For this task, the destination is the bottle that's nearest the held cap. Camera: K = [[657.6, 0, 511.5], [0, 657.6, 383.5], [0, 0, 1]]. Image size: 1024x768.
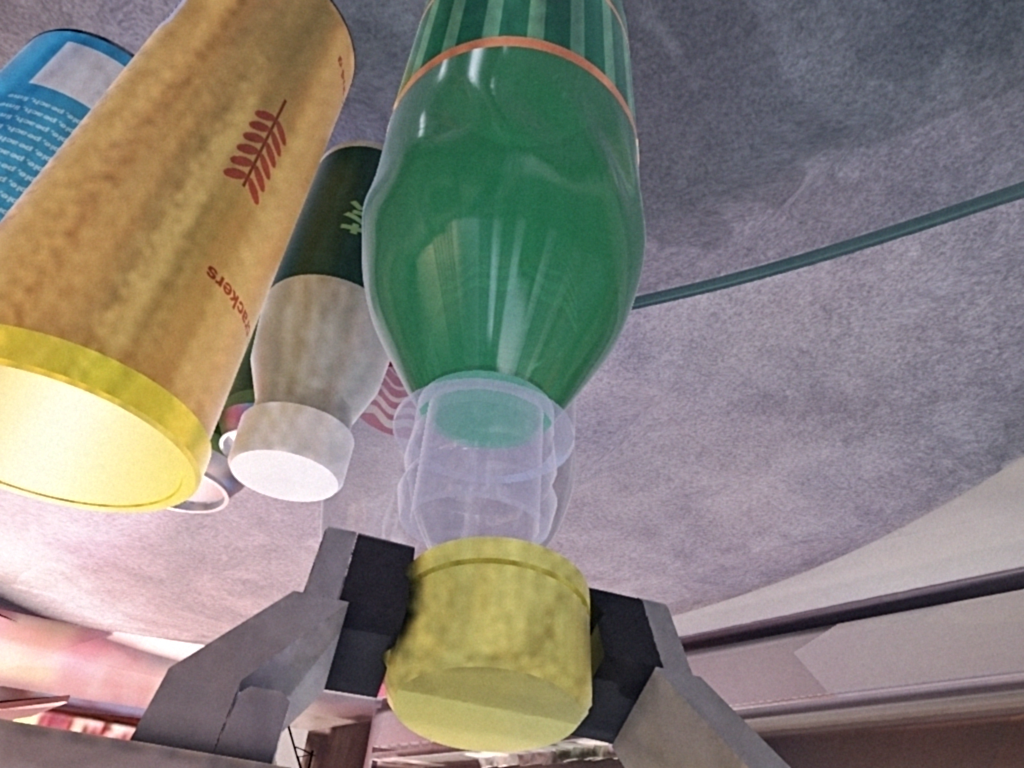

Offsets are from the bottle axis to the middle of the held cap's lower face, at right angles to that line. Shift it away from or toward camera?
Toward

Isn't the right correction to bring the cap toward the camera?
Yes

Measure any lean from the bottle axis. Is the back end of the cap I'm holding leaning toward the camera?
Yes.

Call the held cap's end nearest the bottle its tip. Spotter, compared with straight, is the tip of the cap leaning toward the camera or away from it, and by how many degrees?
Away from the camera, 14°
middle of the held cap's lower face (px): (495, 594)
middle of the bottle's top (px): (474, 526)
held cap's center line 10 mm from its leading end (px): (491, 651)
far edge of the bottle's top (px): (473, 555)
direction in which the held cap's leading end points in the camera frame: [0.05, -0.64, 0.77]
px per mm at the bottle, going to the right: 6.0
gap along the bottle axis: 9.0 mm
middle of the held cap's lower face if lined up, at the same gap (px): (469, 578)
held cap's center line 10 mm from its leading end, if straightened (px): (490, 657)
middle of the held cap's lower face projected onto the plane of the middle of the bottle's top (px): (499, 543)
